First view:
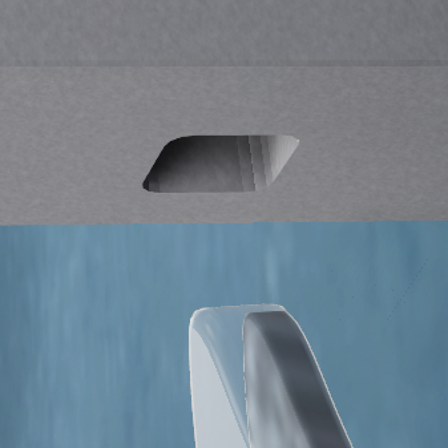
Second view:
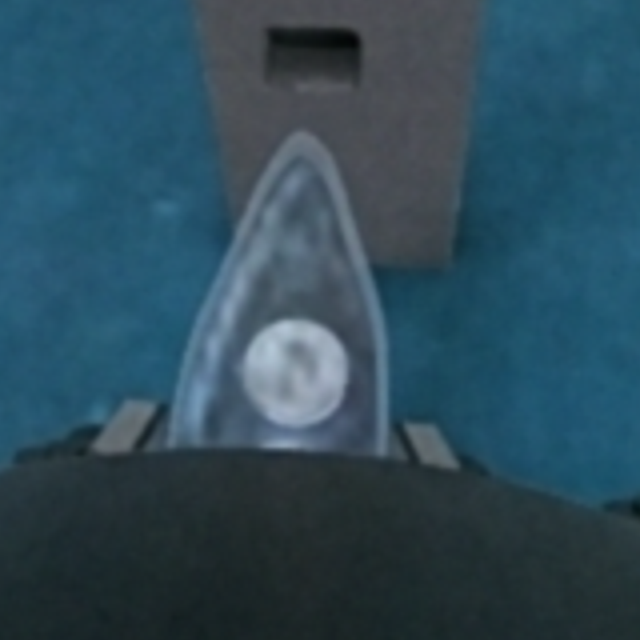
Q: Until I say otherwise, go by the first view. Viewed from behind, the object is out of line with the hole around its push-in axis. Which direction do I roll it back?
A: Counterclockwise

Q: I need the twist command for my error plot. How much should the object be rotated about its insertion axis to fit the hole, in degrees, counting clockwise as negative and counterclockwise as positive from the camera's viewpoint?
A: 6°

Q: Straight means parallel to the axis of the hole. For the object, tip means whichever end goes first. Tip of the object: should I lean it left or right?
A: Right.

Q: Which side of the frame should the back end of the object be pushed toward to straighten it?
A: Left
